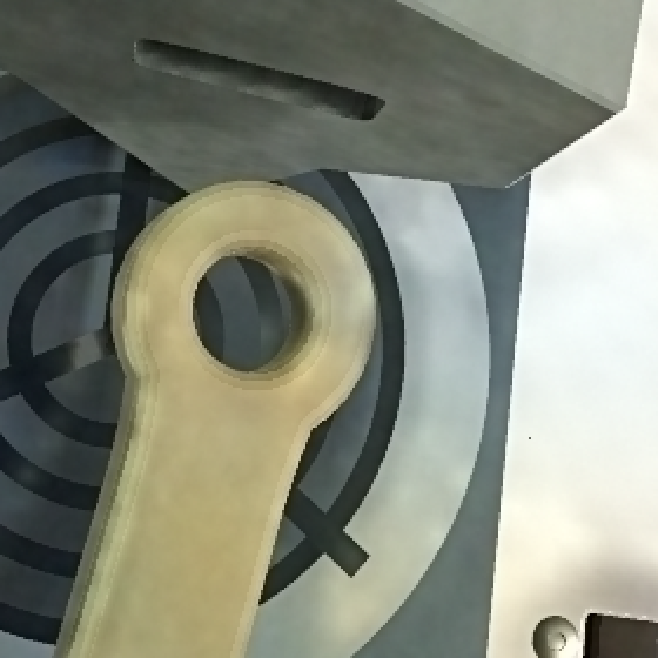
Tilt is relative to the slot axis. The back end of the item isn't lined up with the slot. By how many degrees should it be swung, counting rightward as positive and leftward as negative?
+4°
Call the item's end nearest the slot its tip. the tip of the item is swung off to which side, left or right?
right
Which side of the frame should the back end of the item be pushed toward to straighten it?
Right
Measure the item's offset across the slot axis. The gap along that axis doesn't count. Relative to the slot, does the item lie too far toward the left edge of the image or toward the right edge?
It lies too far toward the right edge.
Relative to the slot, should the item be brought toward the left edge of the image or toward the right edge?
It should be brought toward the left edge.
